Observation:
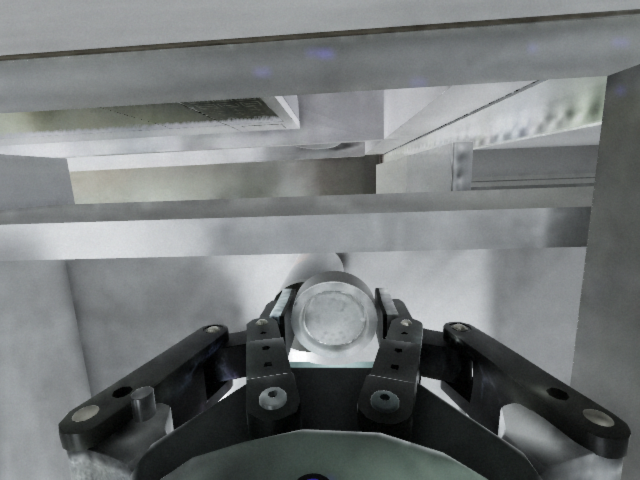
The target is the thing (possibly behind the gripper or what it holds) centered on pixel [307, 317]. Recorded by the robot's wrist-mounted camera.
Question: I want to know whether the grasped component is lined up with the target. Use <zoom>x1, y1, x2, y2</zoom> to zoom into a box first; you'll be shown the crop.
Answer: <zoom>260, 180, 490, 410</zoom>
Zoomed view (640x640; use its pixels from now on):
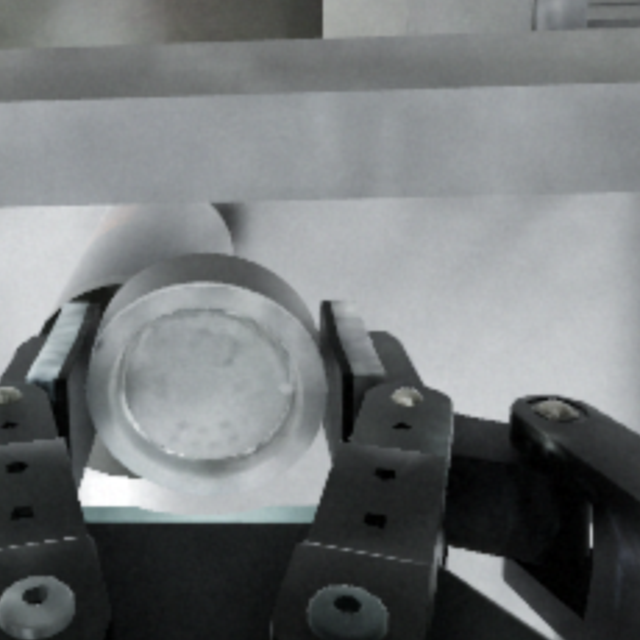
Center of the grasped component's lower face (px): (207, 356)
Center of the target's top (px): (131, 383)
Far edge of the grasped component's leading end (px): (194, 451)
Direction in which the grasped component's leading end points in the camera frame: [0.06, -0.31, 0.95]
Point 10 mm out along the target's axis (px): (126, 406)
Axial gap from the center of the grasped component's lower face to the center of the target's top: 8.9 mm
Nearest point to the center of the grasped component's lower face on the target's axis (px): (126, 403)
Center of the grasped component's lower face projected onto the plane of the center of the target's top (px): (208, 337)
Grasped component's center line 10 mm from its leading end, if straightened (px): (207, 379)
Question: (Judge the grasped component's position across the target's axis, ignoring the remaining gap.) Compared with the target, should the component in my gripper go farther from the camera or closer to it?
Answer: It should go farther from the camera.
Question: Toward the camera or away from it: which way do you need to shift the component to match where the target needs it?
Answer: Away
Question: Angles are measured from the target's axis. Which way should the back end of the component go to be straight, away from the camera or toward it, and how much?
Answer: Toward the camera, 7 degrees.
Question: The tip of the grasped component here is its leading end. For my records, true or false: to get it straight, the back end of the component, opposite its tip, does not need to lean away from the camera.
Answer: True
